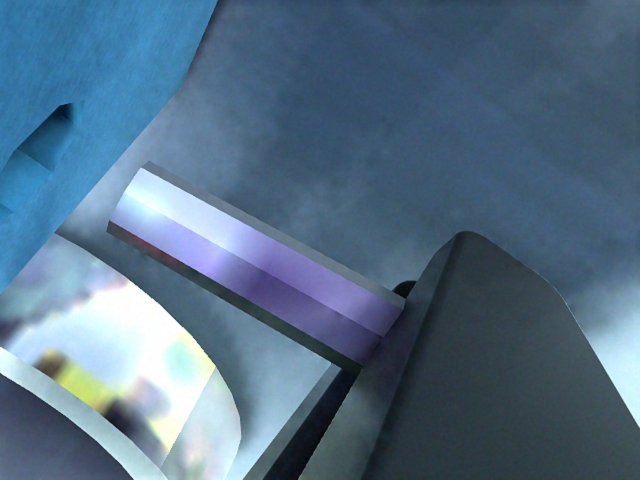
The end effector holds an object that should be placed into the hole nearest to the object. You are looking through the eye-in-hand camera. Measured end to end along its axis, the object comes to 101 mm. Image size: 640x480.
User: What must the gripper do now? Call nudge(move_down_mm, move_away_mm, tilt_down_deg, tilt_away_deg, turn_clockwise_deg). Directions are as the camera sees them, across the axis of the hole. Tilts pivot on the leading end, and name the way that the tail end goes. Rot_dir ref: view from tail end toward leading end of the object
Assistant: nudge(1.8, -0.4, 6, 0, 0)
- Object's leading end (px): [127, 195]
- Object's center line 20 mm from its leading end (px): [358, 324]
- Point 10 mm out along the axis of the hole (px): [156, 245]
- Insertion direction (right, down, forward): [-0.80, -0.58, -0.18]
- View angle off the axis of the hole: 76°
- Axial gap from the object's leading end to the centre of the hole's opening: 6 mm
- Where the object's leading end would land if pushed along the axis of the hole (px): [52, 143]
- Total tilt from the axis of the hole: 6°
